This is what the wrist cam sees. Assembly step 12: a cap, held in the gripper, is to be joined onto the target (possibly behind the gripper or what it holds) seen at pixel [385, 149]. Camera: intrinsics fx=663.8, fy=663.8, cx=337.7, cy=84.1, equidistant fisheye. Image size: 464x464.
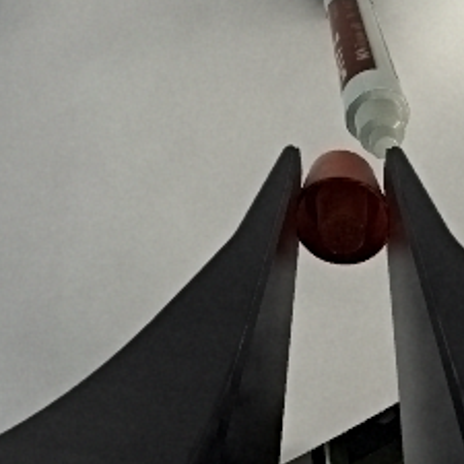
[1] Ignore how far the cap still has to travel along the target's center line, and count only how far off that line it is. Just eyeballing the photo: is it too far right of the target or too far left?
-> It's too far left.
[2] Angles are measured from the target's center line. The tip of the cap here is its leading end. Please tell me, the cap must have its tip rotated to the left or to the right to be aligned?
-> To the left.
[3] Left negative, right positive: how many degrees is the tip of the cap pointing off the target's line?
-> 7°
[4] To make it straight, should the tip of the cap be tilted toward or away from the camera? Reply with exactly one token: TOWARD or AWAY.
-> TOWARD
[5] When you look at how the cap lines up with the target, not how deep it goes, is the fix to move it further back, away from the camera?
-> Yes
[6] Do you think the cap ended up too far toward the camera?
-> Yes
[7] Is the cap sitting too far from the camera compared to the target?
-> No
